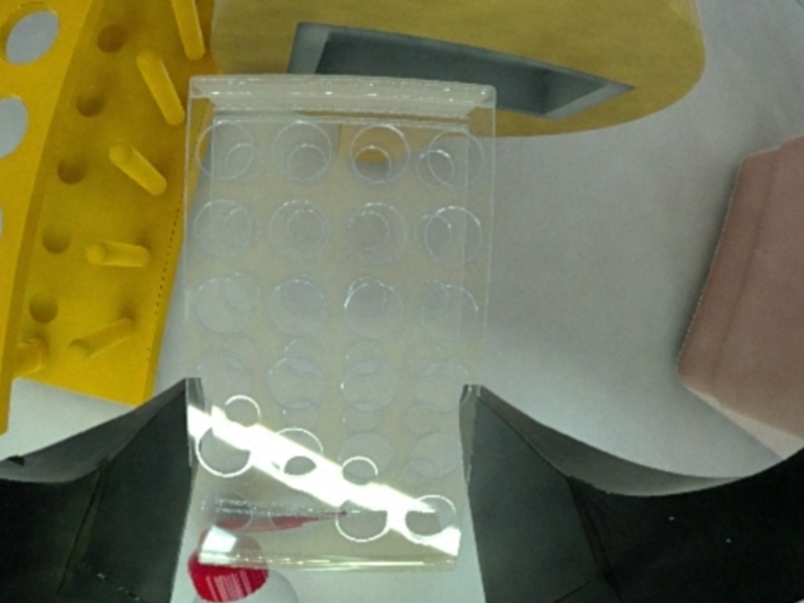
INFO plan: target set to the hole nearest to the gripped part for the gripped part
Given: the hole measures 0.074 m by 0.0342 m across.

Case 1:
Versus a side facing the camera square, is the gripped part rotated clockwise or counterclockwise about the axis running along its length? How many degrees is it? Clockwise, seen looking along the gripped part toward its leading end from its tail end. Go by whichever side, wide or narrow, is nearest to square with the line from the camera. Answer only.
clockwise, 0.3 deg
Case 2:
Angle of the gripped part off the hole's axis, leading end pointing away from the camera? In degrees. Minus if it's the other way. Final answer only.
-5.4
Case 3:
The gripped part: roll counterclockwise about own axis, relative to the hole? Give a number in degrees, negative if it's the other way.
9.0
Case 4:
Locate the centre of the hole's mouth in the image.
[458, 77]
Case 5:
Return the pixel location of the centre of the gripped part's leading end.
[342, 91]
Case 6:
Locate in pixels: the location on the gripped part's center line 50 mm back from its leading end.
[336, 279]
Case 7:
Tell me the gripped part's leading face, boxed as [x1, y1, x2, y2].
[189, 75, 496, 112]
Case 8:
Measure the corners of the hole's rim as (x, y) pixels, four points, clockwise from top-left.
[329, 30], [608, 84], [545, 114], [311, 80]
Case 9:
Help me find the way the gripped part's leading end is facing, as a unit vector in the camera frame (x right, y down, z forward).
[0.03, -0.99, -0.16]
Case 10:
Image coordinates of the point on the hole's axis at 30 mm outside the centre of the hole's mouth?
[456, 186]
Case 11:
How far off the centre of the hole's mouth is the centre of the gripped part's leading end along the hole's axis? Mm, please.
6 mm
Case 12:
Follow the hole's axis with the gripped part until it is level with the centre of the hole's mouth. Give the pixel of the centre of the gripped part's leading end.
[343, 70]
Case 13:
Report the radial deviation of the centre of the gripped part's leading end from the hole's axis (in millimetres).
31 mm
